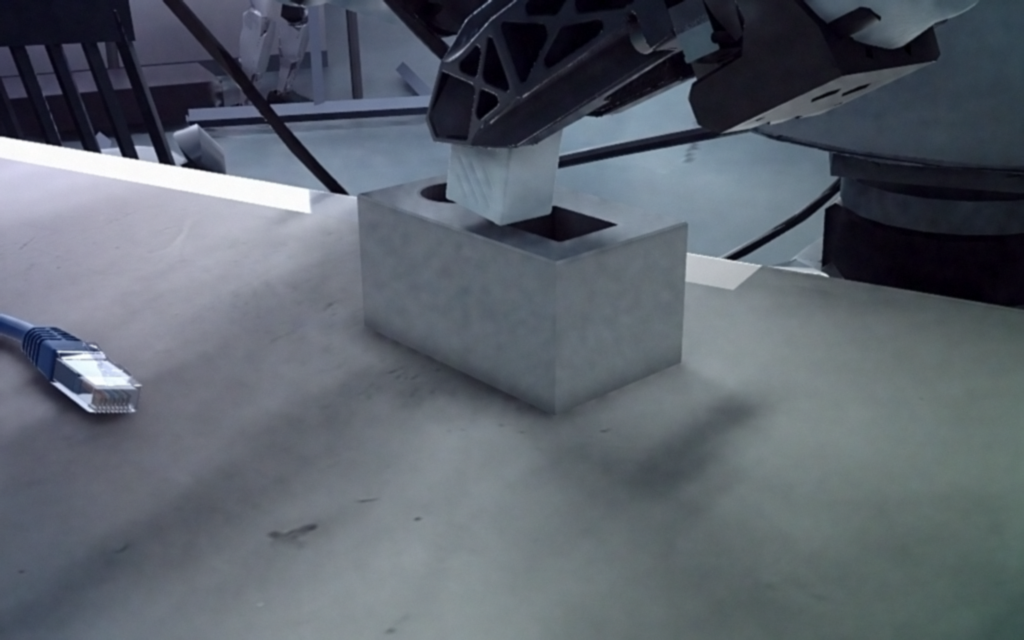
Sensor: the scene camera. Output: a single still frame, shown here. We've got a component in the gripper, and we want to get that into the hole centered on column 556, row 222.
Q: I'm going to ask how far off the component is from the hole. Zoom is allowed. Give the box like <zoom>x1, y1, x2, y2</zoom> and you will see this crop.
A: <zoom>290, 0, 650, 360</zoom>
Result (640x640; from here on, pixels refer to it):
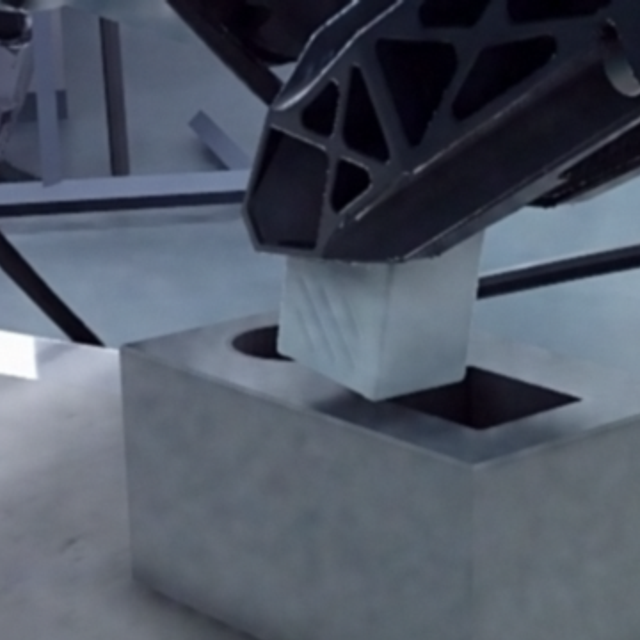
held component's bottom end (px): (370,367)
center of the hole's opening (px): (473,396)
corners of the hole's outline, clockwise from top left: (363,393), (468,364), (585,399), (479,430)
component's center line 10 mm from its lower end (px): (378,294)
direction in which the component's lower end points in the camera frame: [-0.12, 0.89, 0.44]
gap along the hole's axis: 4 mm
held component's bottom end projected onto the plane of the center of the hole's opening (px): (370,398)
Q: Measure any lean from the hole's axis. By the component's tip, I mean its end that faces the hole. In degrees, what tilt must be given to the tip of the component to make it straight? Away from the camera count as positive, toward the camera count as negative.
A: -4°
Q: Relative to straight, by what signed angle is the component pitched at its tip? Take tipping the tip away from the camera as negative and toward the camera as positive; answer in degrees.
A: -4°
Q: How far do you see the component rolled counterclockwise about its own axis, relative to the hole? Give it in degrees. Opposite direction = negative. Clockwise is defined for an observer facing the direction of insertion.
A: 1
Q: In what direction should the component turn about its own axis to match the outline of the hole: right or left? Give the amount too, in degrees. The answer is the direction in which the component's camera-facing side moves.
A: left, 1 degree
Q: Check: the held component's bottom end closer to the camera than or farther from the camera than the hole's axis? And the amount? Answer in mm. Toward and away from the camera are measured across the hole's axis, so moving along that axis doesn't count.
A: closer, 1 mm
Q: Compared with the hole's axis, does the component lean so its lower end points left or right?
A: left
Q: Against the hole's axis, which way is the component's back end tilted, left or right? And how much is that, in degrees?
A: right, 7 degrees
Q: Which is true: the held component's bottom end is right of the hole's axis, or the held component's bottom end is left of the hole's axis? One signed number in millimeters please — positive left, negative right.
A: 14
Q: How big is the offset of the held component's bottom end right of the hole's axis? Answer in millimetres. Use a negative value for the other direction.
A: -14
